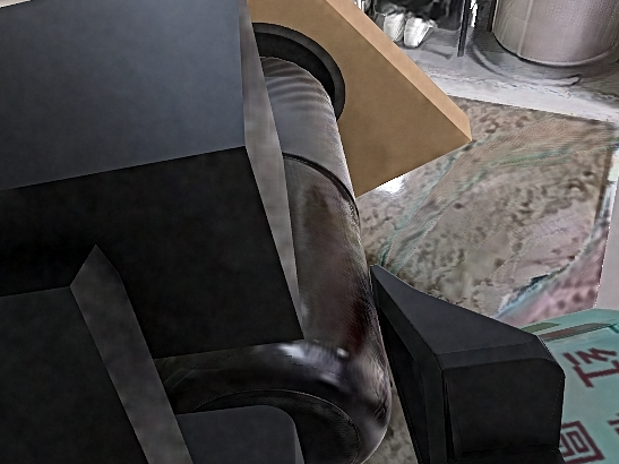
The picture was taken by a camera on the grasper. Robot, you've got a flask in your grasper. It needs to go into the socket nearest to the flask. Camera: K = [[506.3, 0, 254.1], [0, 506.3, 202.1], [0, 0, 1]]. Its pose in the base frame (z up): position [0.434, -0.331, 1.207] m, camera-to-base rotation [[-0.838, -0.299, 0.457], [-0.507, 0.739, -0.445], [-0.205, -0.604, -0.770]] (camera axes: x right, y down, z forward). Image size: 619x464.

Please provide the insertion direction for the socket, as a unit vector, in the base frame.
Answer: [0.39, -0.92, 0.00]

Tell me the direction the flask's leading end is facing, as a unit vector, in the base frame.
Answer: [0.54, -0.79, -0.28]

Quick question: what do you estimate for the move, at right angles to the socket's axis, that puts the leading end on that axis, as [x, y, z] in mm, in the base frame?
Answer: [3.2, 1.4, -0.6]

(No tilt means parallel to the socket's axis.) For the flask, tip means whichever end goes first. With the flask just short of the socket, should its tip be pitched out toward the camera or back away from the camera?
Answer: Out toward the camera

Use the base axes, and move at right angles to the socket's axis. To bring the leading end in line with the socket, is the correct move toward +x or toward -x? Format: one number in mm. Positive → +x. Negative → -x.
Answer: +3.2

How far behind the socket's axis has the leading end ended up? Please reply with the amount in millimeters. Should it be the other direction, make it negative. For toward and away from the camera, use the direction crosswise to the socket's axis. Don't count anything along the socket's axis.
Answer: -1.7

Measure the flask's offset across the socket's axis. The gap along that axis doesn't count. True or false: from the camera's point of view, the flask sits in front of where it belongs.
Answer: True

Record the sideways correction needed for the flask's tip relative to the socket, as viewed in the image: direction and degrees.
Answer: Right, 5°

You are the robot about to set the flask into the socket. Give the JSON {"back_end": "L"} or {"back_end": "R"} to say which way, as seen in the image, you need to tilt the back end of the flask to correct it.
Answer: {"back_end": "L"}
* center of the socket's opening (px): (262, 94)
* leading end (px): (261, 127)
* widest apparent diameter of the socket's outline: 145 px
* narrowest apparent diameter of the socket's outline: 110 px
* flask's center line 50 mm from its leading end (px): (262, 176)
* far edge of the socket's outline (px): (253, 143)
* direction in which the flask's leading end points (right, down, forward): [0.01, -0.58, 0.82]
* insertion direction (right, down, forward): [0.14, -0.80, 0.59]
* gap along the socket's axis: 27.8 mm
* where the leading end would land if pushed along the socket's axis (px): (268, 93)
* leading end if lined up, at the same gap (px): (255, 128)
